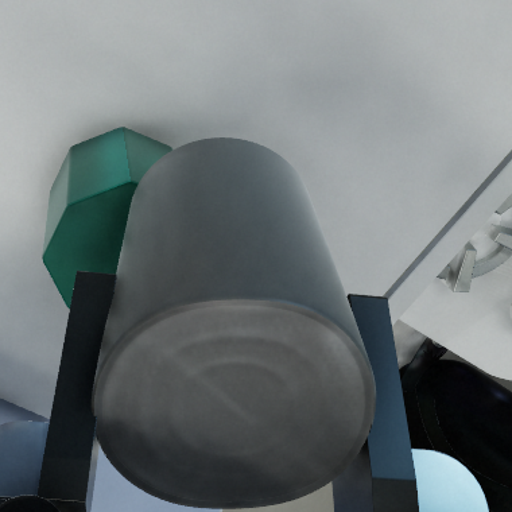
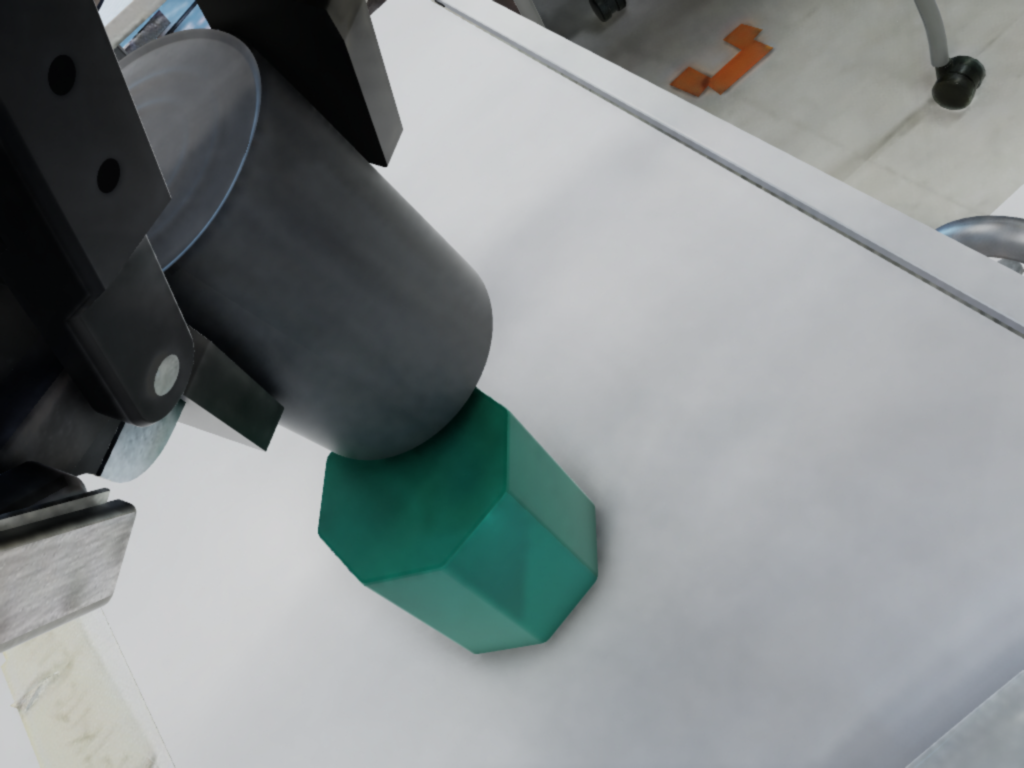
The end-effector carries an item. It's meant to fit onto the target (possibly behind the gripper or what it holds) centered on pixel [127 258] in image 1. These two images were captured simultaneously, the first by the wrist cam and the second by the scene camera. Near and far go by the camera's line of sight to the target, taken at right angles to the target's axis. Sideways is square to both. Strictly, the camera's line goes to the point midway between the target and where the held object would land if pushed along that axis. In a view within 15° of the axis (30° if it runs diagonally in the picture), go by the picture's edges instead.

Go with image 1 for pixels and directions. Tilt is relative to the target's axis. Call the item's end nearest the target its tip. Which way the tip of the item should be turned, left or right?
It should be turned to the left.

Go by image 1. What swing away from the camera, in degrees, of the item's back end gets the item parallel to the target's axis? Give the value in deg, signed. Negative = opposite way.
0

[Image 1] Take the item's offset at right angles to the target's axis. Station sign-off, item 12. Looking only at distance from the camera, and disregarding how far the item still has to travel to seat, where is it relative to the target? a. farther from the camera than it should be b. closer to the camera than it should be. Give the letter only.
b

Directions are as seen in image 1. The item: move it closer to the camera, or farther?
Farther
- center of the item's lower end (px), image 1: (220, 220)
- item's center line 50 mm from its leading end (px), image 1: (230, 363)
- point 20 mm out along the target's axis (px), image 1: (133, 304)
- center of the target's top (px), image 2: (409, 472)
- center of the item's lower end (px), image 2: (393, 351)
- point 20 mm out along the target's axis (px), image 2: (342, 417)
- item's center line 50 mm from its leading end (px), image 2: (197, 209)
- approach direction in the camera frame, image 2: [0.44, 0.51, 0.74]
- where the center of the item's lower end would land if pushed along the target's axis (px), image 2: (404, 363)
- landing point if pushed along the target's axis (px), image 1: (217, 213)
